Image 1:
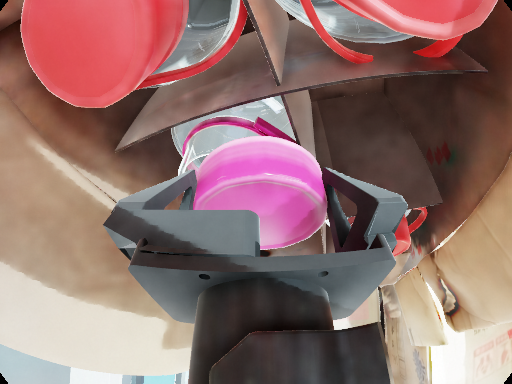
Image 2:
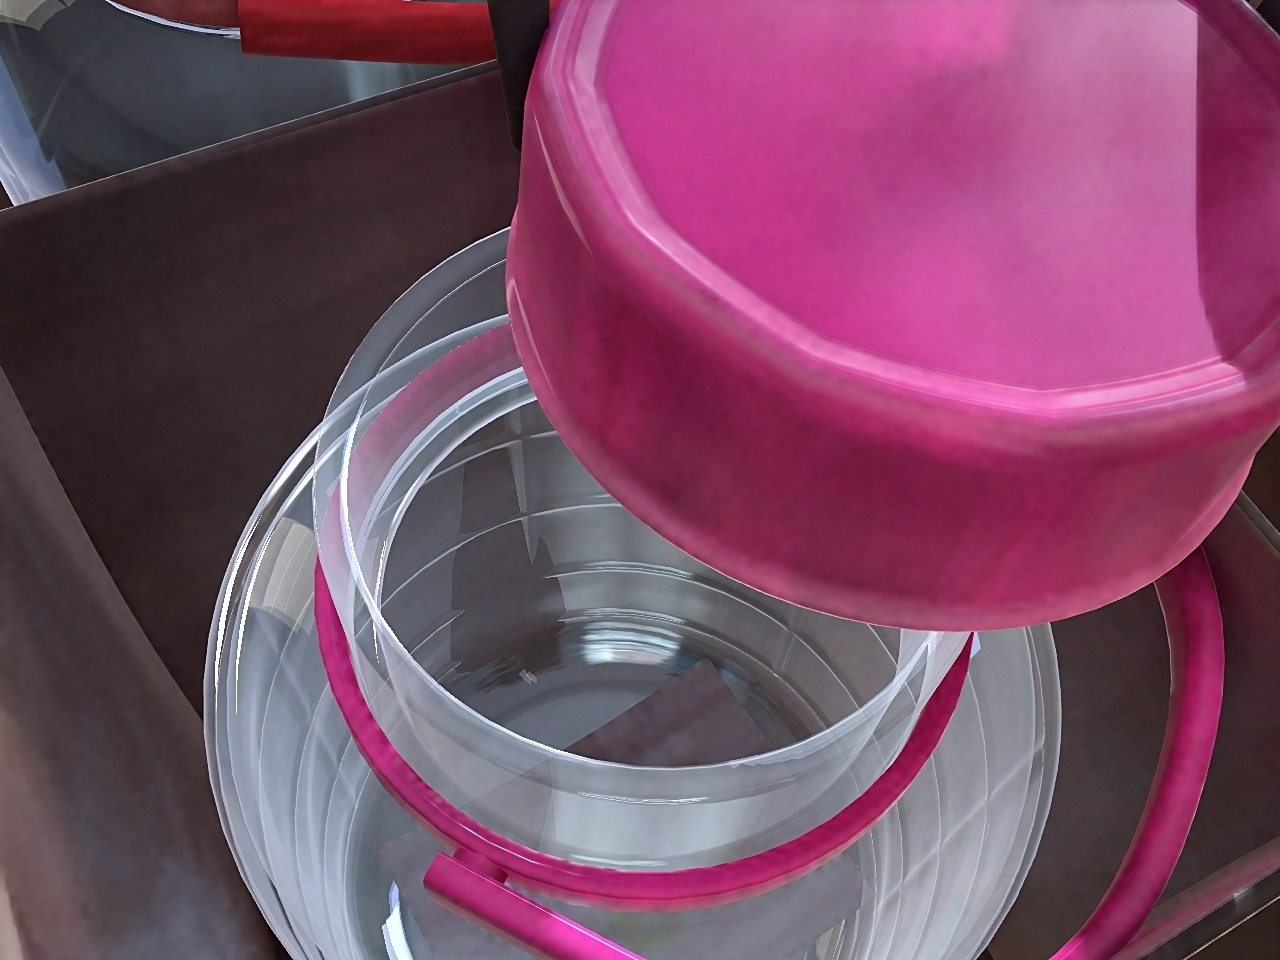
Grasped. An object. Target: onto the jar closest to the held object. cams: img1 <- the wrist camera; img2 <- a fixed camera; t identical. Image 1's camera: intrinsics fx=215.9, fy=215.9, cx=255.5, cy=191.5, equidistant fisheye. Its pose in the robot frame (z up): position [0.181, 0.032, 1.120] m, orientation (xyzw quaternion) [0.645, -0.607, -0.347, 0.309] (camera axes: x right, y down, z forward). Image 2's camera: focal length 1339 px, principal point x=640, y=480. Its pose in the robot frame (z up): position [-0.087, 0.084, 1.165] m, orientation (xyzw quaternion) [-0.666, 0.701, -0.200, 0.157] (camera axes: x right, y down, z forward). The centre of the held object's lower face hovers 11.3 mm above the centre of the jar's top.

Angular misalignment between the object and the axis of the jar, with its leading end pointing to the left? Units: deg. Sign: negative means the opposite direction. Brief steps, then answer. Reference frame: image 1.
Leading end at x=259, y=187
30 mm back along its center line: x=260, y=215
If it were straight, that would be at x=257, y=217
The difference has a component of 2.5 px to the right
At about 1.25 px/mm, that's 2.5 / 1.25 = 2.0 mm
Its back end leans asin(2.0 / 30) = 4° that way, so its leading end points to the left
Answer: 4

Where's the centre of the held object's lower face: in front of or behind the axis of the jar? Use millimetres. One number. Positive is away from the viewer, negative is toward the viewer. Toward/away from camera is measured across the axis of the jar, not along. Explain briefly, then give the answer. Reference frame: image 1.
Image 1: leading end at x=259, y=187, jar at x=225, y=187
Image 2: leading end at x=884, y=298, jar at x=659, y=462
Let g be the gap along the axis, d the offset away from image 1's camera, and s the offset to the right in image 1
s ≈ 31.1 mm
In image 1 it looks -5.5 mm out along the axis: 0.82 g + 0.57 d - 0.05 s = -5.5
In image 2 it looks 27.4 mm out along the axis: 0.5 g - 0.86 d + 0.05 s = 27.4
Solving: g = 11.5 mm, d = -23.4 mm
Answer: -23.4

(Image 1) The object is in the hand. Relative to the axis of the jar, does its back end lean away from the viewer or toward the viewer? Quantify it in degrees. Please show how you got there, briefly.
Leading end at x=259, y=187
30 mm back along its center line: x=260, y=215
If it were straight, that would be at x=257, y=217
The difference has a component of 1.7 px toward the viewer
At about 0.61 px/mm, that's 1.7 / 0.61 = 2.8 mm
Its back end leans asin(2.8 / 30) = 5° that way, so its leading end points away from the viewer
Answer: toward, 5°
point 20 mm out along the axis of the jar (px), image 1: x=222, y=204
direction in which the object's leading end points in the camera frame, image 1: [-0.01, -0.77, 0.64]
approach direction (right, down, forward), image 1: [0.07, -0.82, 0.57]
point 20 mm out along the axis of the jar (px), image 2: x=668, y=385
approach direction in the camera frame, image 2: [-0.05, 0.49, 0.87]
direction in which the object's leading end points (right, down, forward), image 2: [-0.12, 0.56, 0.82]
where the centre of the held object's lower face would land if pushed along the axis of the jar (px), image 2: x=869, y=343
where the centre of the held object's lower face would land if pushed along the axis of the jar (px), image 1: x=260, y=177

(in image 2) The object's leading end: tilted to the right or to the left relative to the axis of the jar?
left

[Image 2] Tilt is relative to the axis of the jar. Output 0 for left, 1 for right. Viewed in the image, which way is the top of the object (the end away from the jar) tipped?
1
